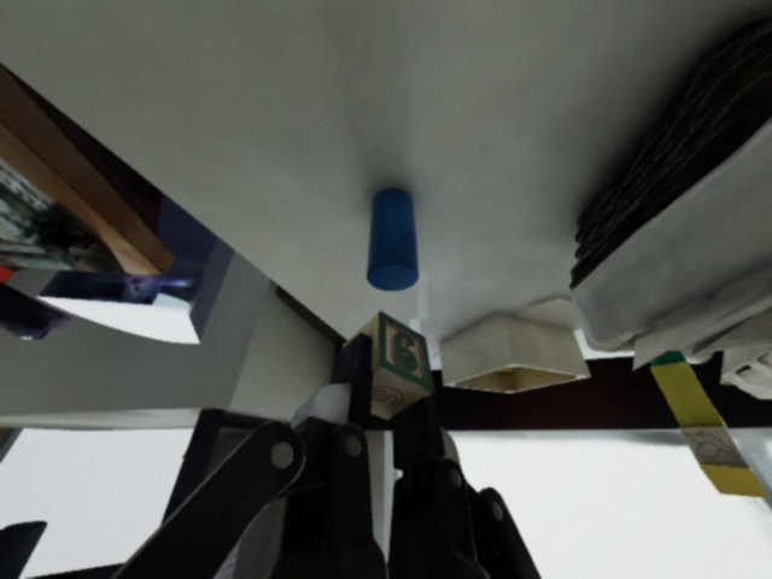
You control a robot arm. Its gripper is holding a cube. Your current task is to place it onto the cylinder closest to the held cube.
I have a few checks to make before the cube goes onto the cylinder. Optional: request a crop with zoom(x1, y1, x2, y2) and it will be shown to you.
zoom(290, 240, 490, 440)
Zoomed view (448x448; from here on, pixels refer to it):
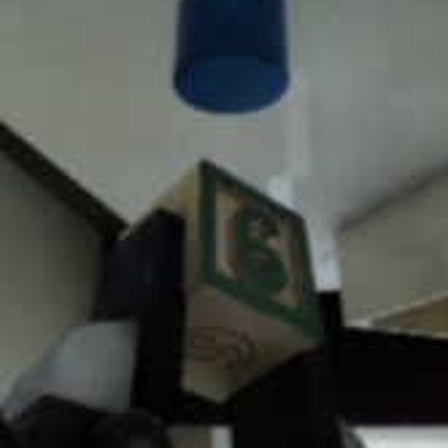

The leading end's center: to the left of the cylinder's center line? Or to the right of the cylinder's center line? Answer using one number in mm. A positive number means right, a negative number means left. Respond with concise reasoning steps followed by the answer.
Leading end at [210, 224], cylinder at [230, 87]
Gap along the axis ≈ 34.0 mm
Pushed straight on, it lands at [212, 99]
Its miss has a component of 18.1 px left
Scale that way ≈ 3.93 px/mm
Offset = 18.1 / 3.93 = 4.6 mm
Answer: -4.6

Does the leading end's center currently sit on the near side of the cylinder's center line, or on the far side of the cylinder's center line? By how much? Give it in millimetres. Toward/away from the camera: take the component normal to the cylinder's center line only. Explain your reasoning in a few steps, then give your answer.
Leading end at [210, 224], cylinder at [230, 87]
Gap along the axis ≈ 34.0 mm
Pushed straight on, it lands at [212, 99]
Its miss has a component of 11.6 px to the far side
Scale that way ≈ 2.17 px/mm
Offset = 11.6 / 2.17 = 5.3 mm
Answer: far side, 5.3 mm

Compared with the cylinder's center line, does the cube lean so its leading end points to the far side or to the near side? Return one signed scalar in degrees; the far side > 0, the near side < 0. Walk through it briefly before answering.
If it were straight, the cube would be seen about 70° from end-on
It's seen about 49° from end-on
Its tail end leans 70 - 49 = 21° to the near side, so its leading end points to the far side
Answer: +21
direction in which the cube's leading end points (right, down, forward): [-0.01, -0.61, 0.79]
